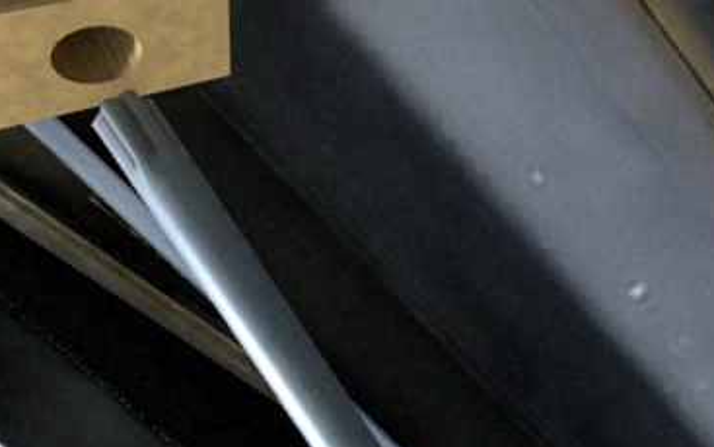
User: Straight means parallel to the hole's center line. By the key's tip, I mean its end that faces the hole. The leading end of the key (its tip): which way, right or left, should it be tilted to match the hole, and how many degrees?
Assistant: Right, 9.0°

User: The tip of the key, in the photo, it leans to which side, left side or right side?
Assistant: left

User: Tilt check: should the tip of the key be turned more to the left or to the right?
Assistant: right

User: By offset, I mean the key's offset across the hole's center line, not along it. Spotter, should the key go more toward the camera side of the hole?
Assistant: No

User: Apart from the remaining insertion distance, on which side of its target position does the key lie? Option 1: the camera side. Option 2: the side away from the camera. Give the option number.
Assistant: 1

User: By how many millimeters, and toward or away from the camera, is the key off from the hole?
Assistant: 1.9 mm toward the camera.
